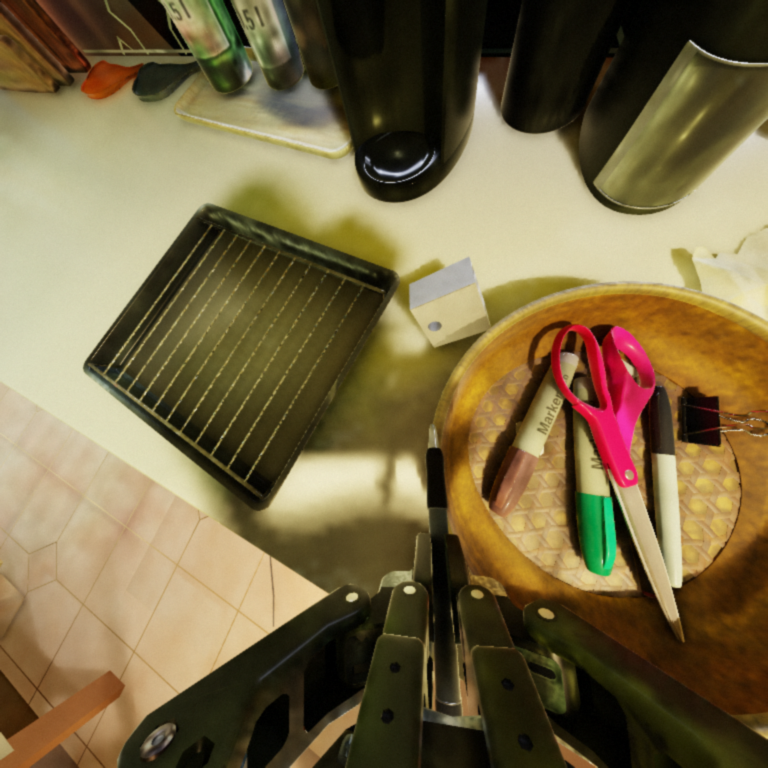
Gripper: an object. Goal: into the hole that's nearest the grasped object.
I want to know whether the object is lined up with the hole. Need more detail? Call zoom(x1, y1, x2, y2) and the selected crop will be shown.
zoom(240, 260, 510, 530)
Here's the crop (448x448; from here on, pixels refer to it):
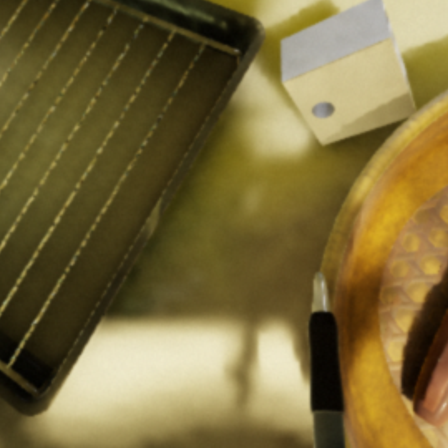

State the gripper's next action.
Shift the object 6.9 mm right and 8.1 mm away from the camera. Then push it straight in.
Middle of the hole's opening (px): [323, 110]
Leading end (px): [319, 273]
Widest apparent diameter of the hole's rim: 23 px
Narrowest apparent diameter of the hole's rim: 16 px
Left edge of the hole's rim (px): [311, 111]
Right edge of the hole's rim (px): [334, 108]
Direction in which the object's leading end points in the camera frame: [0.04, -0.85, 0.53]
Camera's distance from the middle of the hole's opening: 22.8 cm
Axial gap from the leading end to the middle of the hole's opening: 93.0 mm
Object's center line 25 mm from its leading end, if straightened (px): [323, 339]
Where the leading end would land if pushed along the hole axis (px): [308, 100]
